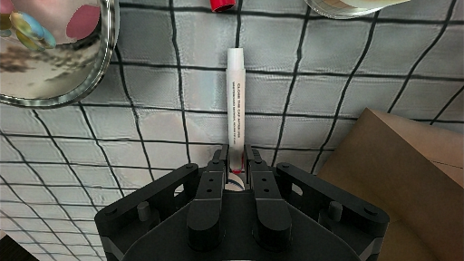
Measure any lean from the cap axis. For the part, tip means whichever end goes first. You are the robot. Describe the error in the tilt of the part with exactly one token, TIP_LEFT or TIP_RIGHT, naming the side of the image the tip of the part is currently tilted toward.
TIP_RIGHT
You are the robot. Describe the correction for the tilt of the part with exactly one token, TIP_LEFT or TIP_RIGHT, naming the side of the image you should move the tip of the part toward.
TIP_LEFT
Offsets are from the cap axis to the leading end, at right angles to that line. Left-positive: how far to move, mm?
2 mm
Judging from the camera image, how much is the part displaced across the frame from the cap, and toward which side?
2 mm toward the right
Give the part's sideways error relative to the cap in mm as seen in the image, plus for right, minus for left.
+2 mm
